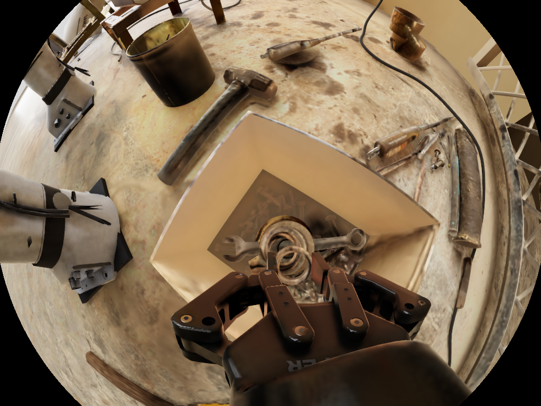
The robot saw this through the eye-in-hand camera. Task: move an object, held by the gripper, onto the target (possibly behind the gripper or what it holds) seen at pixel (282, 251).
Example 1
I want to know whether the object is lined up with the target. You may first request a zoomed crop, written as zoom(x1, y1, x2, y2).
zoom(250, 220, 370, 340)
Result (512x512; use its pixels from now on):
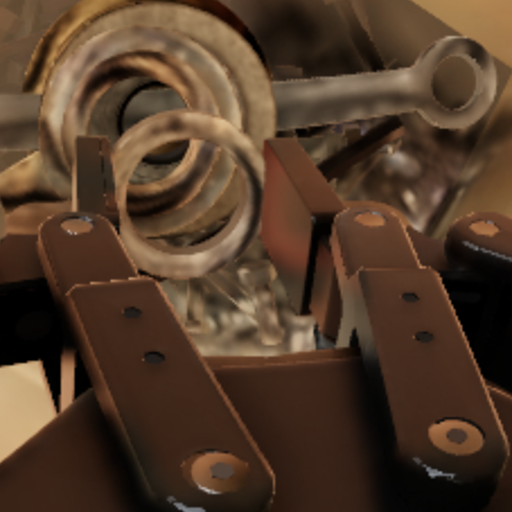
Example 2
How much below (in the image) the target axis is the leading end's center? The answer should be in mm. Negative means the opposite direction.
12.2
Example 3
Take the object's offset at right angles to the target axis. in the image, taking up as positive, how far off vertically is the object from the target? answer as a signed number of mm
-12.2 mm
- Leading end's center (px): (182, 191)
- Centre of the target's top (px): (139, 134)
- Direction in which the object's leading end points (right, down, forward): [-0.04, 0.06, 1.00]
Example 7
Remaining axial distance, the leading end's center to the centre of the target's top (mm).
Hard to tell from nearly end-on: about 0 to 14 mm. A side view would settle it.
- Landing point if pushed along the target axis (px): (181, 189)
